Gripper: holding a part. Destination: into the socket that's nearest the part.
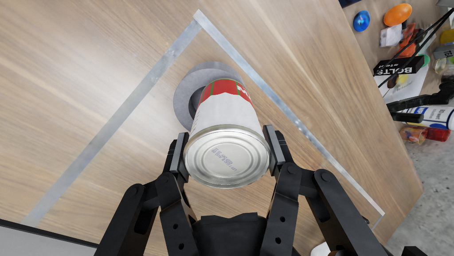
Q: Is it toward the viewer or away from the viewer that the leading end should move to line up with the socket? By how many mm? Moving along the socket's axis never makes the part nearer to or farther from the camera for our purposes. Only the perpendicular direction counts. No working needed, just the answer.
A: Away, 14 mm

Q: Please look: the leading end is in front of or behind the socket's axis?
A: In front

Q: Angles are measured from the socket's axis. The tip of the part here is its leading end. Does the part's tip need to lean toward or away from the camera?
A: It needs to lean away from the camera.

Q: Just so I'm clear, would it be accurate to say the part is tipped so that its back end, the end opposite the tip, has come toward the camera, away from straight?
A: No

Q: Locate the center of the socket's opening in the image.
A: (212, 109)

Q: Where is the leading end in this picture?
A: (225, 103)

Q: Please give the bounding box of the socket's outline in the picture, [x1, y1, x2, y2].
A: [188, 85, 236, 128]

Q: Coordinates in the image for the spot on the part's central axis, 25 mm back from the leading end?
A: (225, 112)

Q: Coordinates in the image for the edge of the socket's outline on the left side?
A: (188, 108)

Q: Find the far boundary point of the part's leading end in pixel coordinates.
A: (224, 124)

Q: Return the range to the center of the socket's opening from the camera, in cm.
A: 20.9 cm

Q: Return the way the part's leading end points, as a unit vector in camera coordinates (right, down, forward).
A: [-0.03, -0.59, 0.81]

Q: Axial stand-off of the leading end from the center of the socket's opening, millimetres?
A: Can't tell exactly from this far: about 0 to 21 mm. A closer look would settle it.

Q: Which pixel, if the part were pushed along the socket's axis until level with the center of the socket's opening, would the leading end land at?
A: (225, 100)
